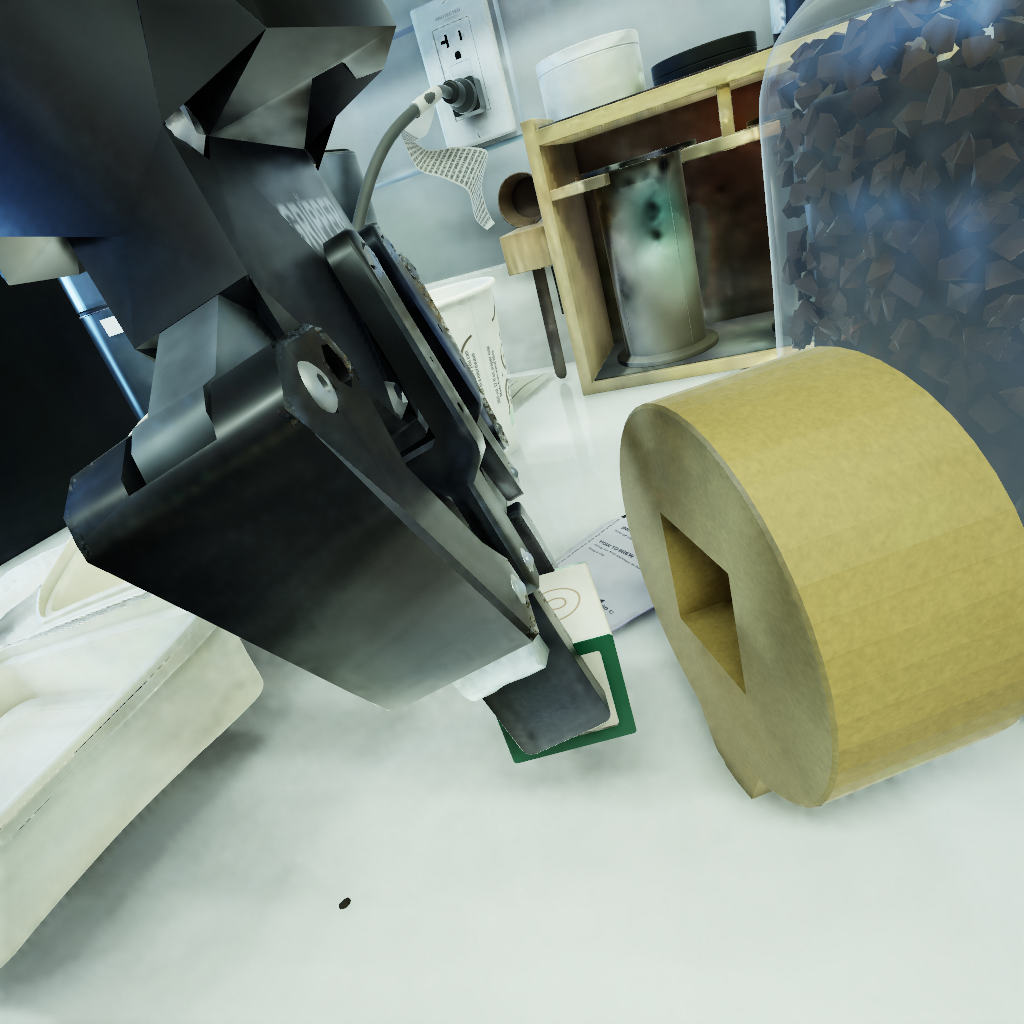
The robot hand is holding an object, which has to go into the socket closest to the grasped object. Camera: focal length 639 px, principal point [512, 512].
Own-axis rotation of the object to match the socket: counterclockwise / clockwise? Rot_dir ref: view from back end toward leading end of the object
counterclockwise

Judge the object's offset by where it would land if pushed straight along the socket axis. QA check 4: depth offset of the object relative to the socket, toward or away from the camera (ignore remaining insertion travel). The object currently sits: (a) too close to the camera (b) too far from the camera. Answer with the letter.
b

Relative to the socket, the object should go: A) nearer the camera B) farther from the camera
A

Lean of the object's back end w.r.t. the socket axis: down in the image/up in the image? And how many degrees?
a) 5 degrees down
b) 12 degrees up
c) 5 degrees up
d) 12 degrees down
c

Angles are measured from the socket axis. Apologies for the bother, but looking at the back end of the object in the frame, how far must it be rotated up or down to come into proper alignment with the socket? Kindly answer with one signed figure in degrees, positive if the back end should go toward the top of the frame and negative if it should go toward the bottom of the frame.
-5°

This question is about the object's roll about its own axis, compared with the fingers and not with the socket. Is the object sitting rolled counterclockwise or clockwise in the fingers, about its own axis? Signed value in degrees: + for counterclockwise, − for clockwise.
-1

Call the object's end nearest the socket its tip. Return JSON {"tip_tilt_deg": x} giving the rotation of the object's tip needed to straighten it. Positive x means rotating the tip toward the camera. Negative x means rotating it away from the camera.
{"tip_tilt_deg": -6}

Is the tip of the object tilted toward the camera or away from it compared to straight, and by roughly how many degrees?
Toward the camera, 6°
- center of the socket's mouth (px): [700, 598]
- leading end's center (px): [610, 642]
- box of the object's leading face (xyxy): [586, 559, 637, 732]
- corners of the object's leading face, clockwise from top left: [586, 559], [612, 633], [637, 732], [609, 649]
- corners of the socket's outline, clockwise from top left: [659, 511], [728, 573], [746, 695], [680, 617]
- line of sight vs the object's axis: 88 degrees
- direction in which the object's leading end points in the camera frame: [0.96, -0.27, -0.05]
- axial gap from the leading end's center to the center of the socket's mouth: 23.8 mm
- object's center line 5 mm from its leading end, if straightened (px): [591, 649]
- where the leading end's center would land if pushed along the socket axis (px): [701, 608]
